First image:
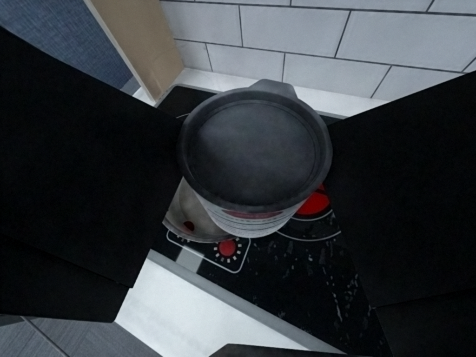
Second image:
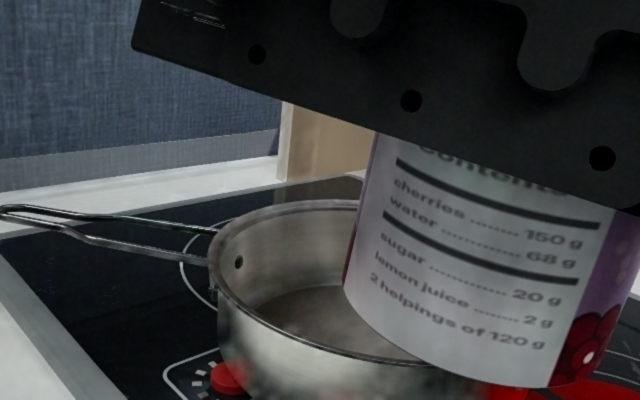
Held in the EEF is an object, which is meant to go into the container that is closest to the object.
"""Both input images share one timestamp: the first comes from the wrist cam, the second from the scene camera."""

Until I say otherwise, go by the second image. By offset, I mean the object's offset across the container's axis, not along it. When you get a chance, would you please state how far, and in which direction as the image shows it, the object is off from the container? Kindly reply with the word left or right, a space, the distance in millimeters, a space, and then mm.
right 23 mm
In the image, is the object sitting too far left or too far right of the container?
Right
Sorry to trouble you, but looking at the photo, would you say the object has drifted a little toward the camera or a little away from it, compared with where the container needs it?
toward
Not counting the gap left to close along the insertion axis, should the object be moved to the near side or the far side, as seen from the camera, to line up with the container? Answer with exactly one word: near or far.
far
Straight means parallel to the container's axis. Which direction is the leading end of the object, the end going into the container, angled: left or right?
left
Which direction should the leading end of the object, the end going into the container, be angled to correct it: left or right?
right
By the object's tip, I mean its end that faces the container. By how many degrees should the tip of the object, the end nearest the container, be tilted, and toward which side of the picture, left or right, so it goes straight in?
5° to the right
